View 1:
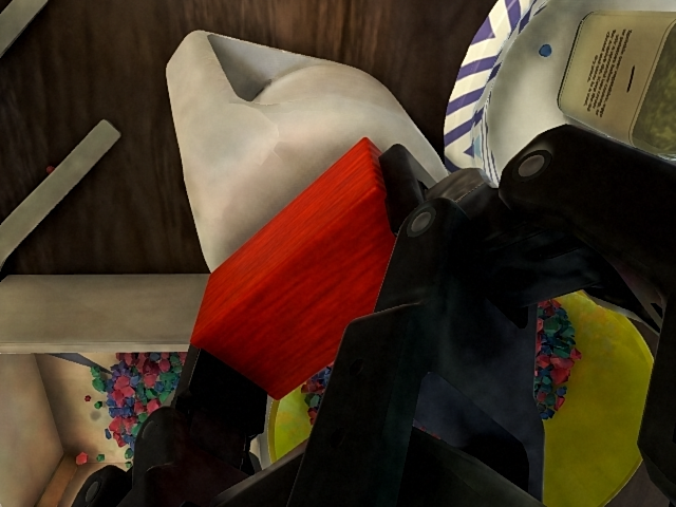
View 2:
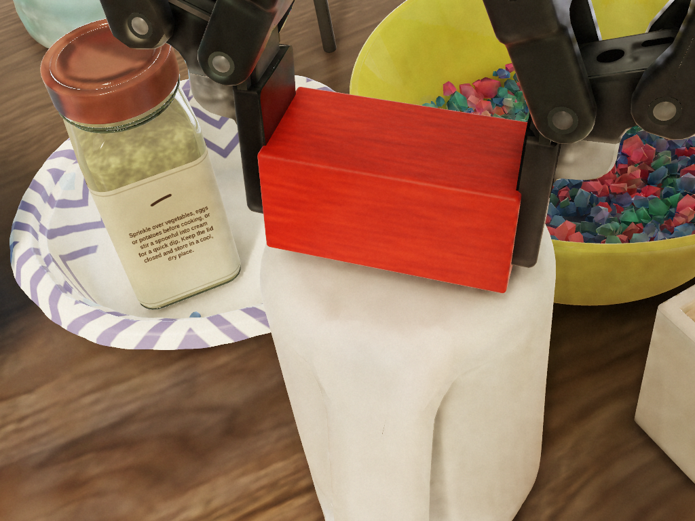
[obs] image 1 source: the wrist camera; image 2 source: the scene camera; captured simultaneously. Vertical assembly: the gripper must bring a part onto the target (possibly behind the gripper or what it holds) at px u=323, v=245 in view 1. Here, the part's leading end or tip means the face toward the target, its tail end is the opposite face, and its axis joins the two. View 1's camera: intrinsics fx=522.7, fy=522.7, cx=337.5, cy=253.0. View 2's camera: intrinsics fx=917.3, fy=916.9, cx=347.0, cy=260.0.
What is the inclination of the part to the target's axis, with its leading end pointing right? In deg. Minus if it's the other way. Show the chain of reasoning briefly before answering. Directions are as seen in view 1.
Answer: Leading end at (319, 243)
20 mm back along its center line: (320, 285)
If it were straight, that would be at (319, 277)
The difference has a component of 0.7 px right
At about 4.08 px/mm, that's 0.7 / 4.08 = 0.2 mm
Its tail end leans asin(0.2 / 20) = 1° that way, so its leading end points left
So: -1

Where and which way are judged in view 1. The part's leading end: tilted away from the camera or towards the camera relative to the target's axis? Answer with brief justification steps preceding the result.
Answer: Leading end at (319, 243)
20 mm back along its center line: (320, 285)
If it were straight, that would be at (319, 277)
The difference has a component of 8.2 px away from the camera
At about 3.58 px/mm, that's 8.2 / 3.58 = 2.3 mm
Its tail end leans asin(2.3 / 20) = 7° that way, so its leading end points towards the camera
So: Towards

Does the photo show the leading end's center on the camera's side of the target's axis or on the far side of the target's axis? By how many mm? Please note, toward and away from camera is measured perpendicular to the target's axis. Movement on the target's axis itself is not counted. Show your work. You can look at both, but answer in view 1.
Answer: View 1: leading end at (319, 243), target at (323, 245)
View 2: leading end at (397, 231), target at (406, 237)
Let g be the gap along the axis, d the offset away from view 1's camera, and s the offset to the right in view 1
s ≈ -1.1 mm
In view 1 it looks -0.7 mm out along the axis: 0.42 g + 0.91 d + 0.01 s = -0.7
In view 2 it looks 1.6 mm out along the axis: 0.69 g + 0.33 d + 0.64 s = 1.6
Solving: g = 4.7 mm, d = -2.9 mm
So: 2.9 mm to the camera's side
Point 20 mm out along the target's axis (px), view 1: (323, 278)
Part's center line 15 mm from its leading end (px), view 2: (398, 185)
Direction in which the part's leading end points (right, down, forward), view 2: [0.02, 0.72, 0.69]
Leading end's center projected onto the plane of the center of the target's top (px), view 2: (398, 244)
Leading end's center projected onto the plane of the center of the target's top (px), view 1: (320, 236)

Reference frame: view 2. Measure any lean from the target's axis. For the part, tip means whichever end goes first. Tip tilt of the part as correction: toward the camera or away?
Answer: As correction, the tip should be tilted 3° away from the camera.

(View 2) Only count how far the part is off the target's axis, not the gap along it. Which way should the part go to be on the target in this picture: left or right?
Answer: right
